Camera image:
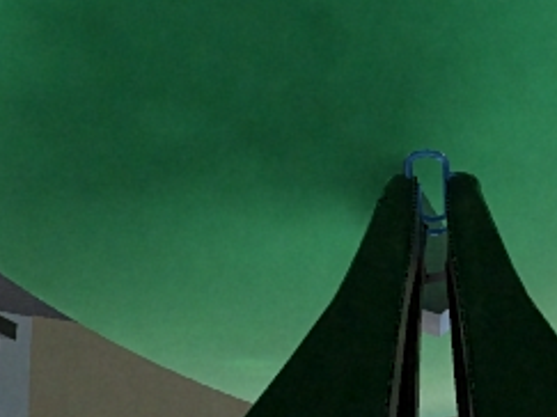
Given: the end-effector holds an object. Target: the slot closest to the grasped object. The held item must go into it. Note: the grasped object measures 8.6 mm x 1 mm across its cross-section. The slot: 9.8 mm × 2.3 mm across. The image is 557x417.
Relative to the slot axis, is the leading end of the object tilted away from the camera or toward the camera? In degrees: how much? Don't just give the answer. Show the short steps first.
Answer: Leading end at [434, 233]
20 mm back along its center line: [431, 179]
If it were straight, that would be at [434, 193]
The difference has a component of 14.9 px away from the camera
At about 5.21 px/mm, that's 14.9 / 5.21 = 2.9 mm
Its tail end leans asin(2.9 / 20) = 8° that way, so its leading end points toward the camera
=> Toward, 8 degrees
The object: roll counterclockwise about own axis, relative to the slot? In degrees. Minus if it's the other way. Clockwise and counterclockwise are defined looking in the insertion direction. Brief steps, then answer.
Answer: Across its leading end, its midline runs from [418, 233] to [449, 233]
Matched to the slot, that would run from [418, 236] to [449, 230]
So it's rolled about 12° clockwise
=> -12
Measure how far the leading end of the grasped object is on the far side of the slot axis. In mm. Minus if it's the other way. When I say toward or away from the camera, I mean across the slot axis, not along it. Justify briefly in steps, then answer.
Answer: Leading end at [434, 233], slot at [431, 278]
Gap along the axis ≈ 19.5 mm
Pushed straight in, it lands at [434, 261]
Its miss has a component of 16.4 px away from the camera
Scale that way ≈ 4.06 px/mm
Offset = 16.4 / 4.06 = 4.0 mm
=> 4.0
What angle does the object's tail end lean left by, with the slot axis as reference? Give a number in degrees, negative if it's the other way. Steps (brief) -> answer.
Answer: Leading end at [434, 233]
20 mm back along its center line: [431, 179]
If it were straight, that would be at [434, 193]
The difference has a component of 2.7 px left
At about 5.97 px/mm, that's 2.7 / 5.97 = 0.5 mm
Its tail end leans asin(0.5 / 20) = 1° that way, so its leading end points right
=> 1
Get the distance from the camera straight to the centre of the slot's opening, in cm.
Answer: 13.5 cm
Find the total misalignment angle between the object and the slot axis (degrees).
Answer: 8 degrees
